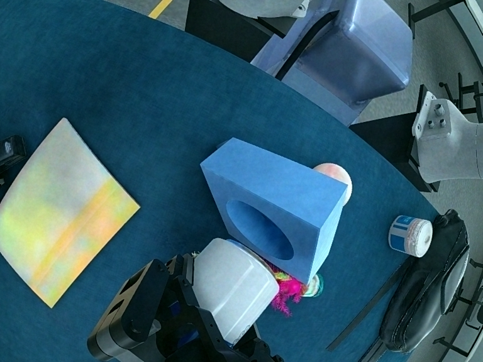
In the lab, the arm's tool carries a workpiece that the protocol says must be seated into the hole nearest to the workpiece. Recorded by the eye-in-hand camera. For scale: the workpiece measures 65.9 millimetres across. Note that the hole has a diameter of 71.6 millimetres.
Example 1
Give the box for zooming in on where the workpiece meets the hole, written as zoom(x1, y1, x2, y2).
zoom(160, 160, 340, 340)
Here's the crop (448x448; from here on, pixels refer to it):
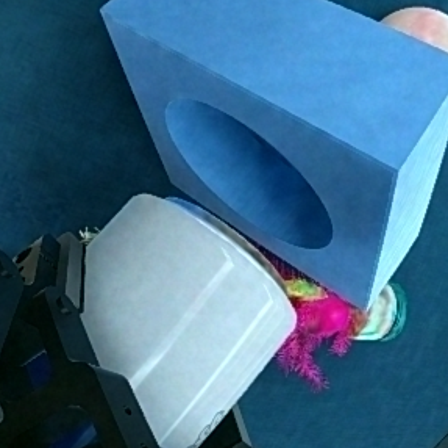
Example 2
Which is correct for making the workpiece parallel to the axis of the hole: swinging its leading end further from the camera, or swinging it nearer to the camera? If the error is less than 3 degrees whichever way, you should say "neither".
neither
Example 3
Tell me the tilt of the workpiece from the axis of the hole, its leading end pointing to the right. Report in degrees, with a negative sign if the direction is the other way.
-2
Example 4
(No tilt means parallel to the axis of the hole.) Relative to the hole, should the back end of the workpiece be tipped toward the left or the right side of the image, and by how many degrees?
Toward the left side, 2 degrees
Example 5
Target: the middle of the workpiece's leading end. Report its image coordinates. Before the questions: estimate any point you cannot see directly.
(225, 248)
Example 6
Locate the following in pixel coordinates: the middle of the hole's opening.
(244, 178)
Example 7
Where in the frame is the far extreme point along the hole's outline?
(226, 203)
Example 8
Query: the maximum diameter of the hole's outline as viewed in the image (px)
212 px
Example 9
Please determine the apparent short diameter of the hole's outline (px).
74 px
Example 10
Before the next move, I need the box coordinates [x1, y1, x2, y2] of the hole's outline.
[165, 98, 333, 249]
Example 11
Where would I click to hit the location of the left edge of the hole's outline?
(165, 110)
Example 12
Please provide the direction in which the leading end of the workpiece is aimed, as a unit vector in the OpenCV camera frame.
[0.63, -0.64, 0.44]
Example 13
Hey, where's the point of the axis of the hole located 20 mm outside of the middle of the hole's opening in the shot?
(205, 222)
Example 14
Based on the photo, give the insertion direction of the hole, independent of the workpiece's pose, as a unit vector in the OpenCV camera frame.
[0.65, -0.62, 0.44]
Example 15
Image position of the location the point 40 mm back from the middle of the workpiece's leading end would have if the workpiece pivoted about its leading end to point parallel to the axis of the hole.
(141, 340)
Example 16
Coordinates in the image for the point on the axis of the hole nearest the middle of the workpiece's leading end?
(200, 227)
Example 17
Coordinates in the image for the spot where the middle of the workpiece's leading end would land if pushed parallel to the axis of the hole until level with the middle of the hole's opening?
(268, 198)
